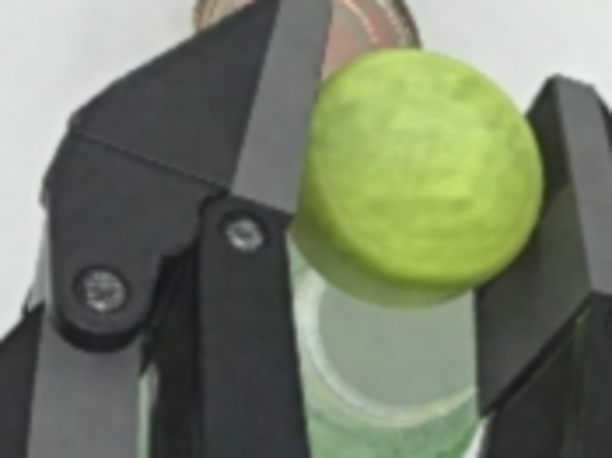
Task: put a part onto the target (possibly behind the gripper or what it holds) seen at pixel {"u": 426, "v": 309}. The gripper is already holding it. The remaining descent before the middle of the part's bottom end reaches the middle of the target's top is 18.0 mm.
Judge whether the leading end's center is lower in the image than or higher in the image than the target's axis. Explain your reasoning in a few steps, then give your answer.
Leading end at (397, 190), target at (426, 309)
Gap along the axis ≈ 18.0 mm
Pushed straight on, it lands at (356, 233)
Its miss has a component of 68.2 px up in the image
Scale that way ≈ 6.66 px/mm
Offset = 68.2 / 6.66 = 10.2 mm
So: higher
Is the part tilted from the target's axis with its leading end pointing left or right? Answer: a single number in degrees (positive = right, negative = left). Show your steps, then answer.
Leading end at (397, 190)
10 mm back along its center line: (424, 163)
If it were straight, that would be at (425, 160)
The difference has a component of 1.4 px left
At about 8.31 px/mm, that's 1.4 / 8.31 = 0.2 mm
Its tail end leans asin(0.2 / 10) = 1° that way, so its leading end points right
So: 1
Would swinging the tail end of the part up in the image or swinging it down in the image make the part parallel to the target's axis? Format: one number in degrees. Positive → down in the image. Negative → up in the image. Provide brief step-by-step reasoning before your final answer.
Leading end at (397, 190)
10 mm back along its center line: (424, 163)
If it were straight, that would be at (425, 160)
The difference has a component of 2.8 px down in the image
At about 7.89 px/mm, that's 2.8 / 7.89 = 0.4 mm
Its tail end leans asin(0.4 / 10) = 2° that way, so its leading end points up in the image
So: -2
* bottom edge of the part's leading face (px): (394, 310)
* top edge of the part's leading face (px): (400, 81)
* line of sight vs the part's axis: 26°
